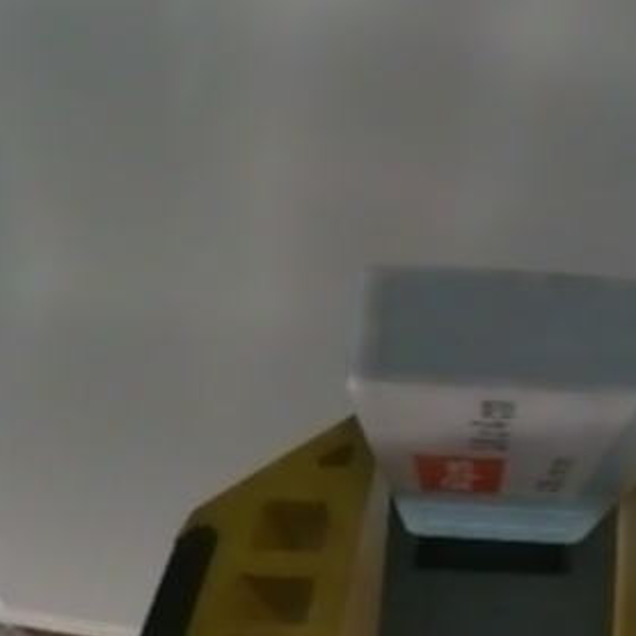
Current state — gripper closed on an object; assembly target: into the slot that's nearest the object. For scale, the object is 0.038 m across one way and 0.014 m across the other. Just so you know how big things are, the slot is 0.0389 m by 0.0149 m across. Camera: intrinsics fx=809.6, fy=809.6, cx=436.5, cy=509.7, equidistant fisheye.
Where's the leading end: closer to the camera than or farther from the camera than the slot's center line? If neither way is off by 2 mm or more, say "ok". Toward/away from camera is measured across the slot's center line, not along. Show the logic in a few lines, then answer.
Leading end at [495, 507], slot at [492, 543]
Gap along the axis ≈ 20.2 mm
Pushed straight in, it lands at [491, 542]
Its miss has a component of 1.0 px farther from the camera
Scale that way ≈ 3.83 px/mm
Offset = 1.0 / 3.83 = 0.3 mm
Answer: ok
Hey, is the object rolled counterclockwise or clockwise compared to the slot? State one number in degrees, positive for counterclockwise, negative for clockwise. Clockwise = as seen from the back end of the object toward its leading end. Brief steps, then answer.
Across its leading end, its midline runs from [413, 503] to [577, 512]
Matched to the slot, that would run from [413, 504] to [577, 511]
So it's rolled about 1° clockwise
Answer: -1
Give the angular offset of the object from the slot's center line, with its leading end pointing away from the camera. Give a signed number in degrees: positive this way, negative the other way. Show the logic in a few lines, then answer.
If it were straight, the object would be seen about 24° from end-on
It's seen about 11° from end-on
Its back end leans 24 - 11 = 13° closer to the camera, so its leading end points farther from the camera
Answer: 13
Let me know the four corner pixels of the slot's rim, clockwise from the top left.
[414, 511], [571, 518], [572, 575], [410, 568]
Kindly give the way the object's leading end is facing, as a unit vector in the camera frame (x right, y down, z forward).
[0.03, 0.18, 0.98]
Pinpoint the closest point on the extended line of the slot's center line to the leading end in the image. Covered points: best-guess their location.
[496, 509]
